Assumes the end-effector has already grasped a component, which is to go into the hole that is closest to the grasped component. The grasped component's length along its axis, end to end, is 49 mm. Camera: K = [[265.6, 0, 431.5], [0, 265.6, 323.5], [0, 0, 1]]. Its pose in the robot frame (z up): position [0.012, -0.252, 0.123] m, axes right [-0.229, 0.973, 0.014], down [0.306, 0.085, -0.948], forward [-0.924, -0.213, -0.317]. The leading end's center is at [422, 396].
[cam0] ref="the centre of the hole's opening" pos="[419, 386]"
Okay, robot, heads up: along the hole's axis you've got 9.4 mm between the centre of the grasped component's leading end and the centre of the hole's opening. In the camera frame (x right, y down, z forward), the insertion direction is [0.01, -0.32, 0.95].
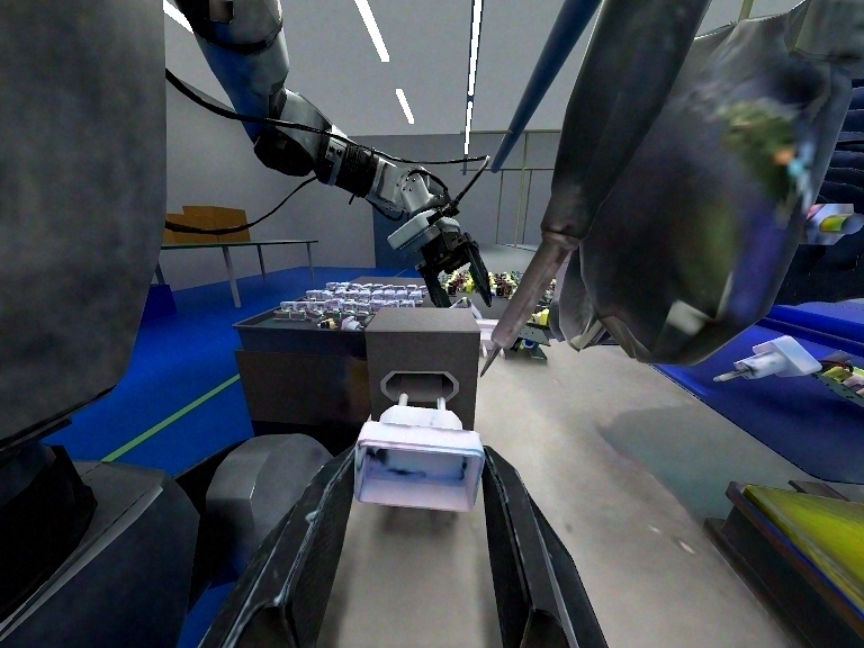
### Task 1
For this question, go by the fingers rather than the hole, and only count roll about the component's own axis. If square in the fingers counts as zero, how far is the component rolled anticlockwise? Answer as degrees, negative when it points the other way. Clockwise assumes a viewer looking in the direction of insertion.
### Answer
-4
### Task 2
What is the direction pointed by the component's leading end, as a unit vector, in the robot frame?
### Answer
[-0.97, -0.23, 0.00]
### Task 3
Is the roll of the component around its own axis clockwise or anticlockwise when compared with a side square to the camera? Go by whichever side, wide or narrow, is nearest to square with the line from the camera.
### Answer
clockwise
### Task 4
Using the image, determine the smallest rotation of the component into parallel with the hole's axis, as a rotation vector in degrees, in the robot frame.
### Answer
[0, 0, 0]
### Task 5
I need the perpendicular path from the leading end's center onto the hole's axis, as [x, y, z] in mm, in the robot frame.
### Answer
[0.4, -2.0, 0.0]
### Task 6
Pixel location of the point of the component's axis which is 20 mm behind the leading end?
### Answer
[421, 423]
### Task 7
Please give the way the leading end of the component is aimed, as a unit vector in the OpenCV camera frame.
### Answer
[0.00, -0.32, 0.95]
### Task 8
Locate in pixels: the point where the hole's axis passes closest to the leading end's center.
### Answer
[418, 396]
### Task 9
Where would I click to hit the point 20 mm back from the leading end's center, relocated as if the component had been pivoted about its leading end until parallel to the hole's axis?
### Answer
[420, 423]
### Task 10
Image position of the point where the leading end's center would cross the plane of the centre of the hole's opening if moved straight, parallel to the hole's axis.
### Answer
[423, 386]
